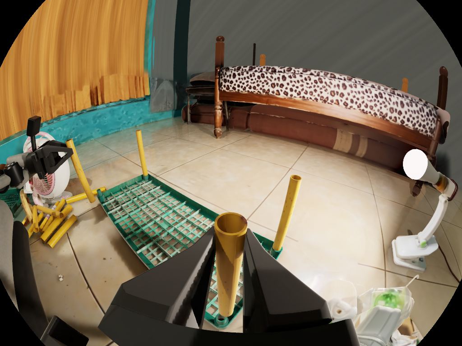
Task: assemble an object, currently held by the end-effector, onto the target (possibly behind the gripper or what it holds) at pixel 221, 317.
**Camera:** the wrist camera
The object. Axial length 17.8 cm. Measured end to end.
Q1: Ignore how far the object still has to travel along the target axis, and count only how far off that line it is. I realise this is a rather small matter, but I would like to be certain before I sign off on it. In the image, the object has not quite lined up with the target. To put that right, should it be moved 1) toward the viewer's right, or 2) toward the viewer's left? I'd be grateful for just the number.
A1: 2
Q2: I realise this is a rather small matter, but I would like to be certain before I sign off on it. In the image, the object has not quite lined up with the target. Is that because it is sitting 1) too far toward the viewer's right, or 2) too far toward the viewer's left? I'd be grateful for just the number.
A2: 1
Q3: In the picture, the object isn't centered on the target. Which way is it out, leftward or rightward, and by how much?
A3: Rightward, 7.0 mm
